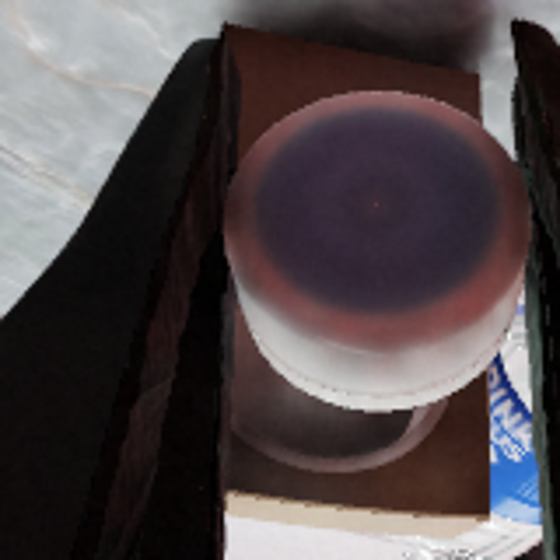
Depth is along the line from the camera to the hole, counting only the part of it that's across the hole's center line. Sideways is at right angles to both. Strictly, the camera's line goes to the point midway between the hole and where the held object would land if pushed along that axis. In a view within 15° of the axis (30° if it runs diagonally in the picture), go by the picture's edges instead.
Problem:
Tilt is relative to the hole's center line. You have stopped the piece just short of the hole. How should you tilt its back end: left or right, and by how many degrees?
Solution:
Right, 13°
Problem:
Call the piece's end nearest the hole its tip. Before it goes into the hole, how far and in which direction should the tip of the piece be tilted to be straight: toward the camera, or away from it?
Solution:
8° toward the camera
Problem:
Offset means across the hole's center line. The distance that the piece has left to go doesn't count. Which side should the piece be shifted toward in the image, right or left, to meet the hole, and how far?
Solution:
Left, 1 mm
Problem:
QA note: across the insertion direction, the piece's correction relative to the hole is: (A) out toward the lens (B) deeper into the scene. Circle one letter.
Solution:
B
